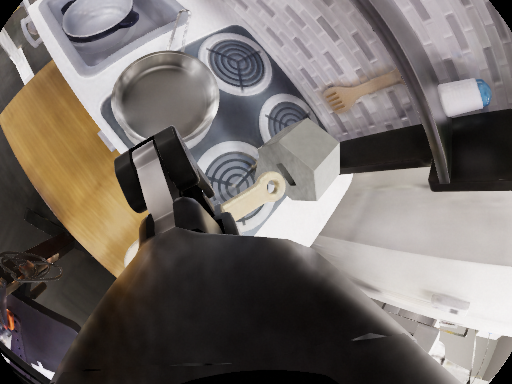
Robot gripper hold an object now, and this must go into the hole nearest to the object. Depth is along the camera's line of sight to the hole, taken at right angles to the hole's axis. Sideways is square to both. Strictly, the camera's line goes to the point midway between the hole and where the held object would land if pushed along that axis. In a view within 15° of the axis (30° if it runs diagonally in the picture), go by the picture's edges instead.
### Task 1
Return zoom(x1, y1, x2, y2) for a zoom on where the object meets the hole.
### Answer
zoom(200, 130, 310, 240)
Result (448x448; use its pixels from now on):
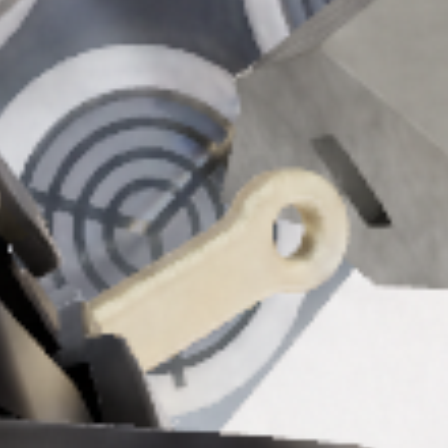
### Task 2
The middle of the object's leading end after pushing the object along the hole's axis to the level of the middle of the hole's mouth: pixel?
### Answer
x=367, y=170
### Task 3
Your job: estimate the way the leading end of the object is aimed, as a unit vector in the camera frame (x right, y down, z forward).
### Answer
[0.81, -0.48, 0.35]
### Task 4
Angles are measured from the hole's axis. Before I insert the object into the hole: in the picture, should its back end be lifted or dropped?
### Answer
Dropped
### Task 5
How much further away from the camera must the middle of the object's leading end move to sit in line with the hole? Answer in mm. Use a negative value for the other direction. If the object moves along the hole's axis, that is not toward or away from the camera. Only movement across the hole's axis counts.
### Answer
9
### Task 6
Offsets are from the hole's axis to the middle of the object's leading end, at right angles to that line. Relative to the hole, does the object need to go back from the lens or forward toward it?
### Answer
Back from the lens, 9 mm.
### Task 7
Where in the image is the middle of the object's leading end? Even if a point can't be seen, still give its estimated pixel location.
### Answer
x=334, y=202
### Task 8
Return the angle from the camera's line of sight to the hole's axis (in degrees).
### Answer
60°
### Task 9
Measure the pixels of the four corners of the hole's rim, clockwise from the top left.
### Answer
x=307, y=139, x=334, y=133, x=395, y=226, x=367, y=228
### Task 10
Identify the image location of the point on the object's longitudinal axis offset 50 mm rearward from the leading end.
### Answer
x=153, y=311
